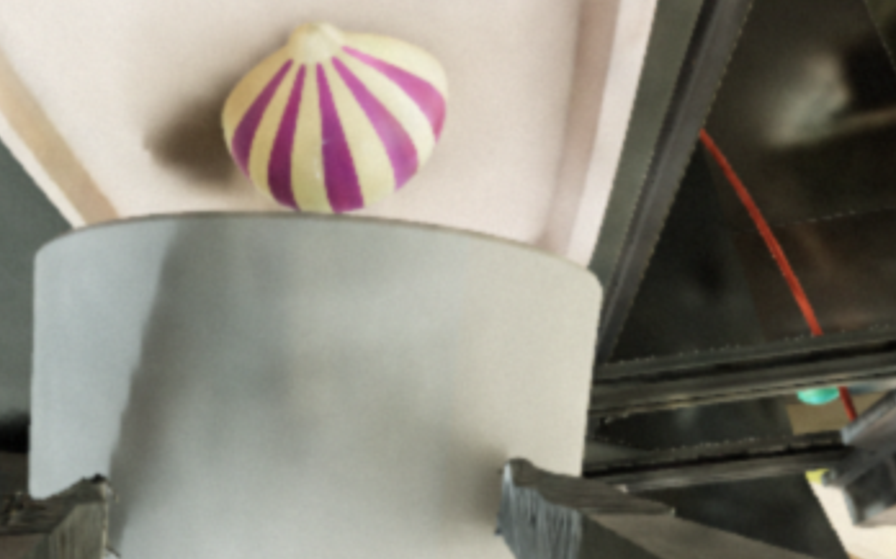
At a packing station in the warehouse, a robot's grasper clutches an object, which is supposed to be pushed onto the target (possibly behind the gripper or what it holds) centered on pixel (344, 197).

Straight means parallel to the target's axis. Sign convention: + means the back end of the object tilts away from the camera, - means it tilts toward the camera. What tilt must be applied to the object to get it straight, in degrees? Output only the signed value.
-15
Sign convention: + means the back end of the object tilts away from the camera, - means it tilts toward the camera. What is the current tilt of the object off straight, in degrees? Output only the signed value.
+15
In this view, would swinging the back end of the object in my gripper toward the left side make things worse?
Yes
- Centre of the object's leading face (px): [310, 284]
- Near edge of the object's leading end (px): [272, 200]
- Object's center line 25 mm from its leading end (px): [302, 391]
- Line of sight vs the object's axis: 78 degrees
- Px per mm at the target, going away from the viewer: 2.3
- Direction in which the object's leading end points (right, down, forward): [0.08, -0.99, 0.12]
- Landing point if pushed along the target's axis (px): [301, 200]
